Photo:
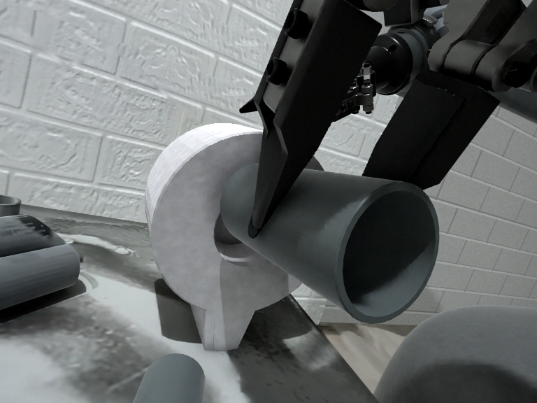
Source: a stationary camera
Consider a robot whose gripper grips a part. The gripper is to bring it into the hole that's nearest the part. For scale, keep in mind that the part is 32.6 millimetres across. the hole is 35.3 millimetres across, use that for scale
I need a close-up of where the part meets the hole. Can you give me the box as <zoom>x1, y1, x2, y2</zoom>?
<zoom>100, 73, 430, 403</zoom>
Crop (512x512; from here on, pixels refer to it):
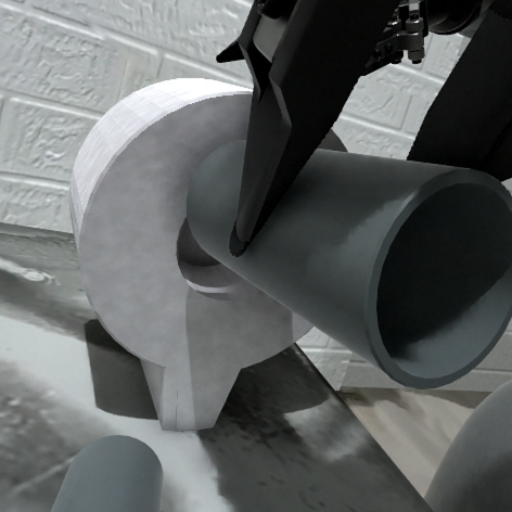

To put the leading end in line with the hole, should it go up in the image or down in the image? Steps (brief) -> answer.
Leading end at (245, 202), hole at (237, 243)
Gap along the axis ≈ 7.0 mm
Pushed straight in, it lands at (236, 195)
Its miss has a component of 48.7 px up in the image
Scale that way ≈ 3.37 px/mm
Offset = 48.7 / 3.37 = 14.5 mm
=> down

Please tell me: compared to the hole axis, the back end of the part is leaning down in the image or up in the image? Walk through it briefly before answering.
Leading end at (245, 202)
50 mm back along its center line: (371, 250)
If it were straight, that would be at (348, 285)
The difference has a component of 29.2 px up in the image
At about 5.23 px/mm, that's 29.2 / 5.23 = 5.6 mm
Its back end leans asin(5.6 / 50) = 6° that way, so its leading end points down in the image
=> up

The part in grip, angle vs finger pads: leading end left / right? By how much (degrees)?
left, 1 deg

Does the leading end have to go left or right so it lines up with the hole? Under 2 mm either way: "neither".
neither

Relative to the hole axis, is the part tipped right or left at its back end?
right

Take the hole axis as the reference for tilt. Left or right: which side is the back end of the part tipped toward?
Right

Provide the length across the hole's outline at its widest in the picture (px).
126 px

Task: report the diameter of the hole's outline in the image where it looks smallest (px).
108 px

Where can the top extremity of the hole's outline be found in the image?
(236, 183)

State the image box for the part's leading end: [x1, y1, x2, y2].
[185, 139, 298, 262]

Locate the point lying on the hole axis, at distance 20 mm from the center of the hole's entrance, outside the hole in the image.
(265, 272)

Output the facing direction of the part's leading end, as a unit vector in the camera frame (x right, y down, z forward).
[-0.47, -0.16, 0.87]

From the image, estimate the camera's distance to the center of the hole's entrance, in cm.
14.2 cm
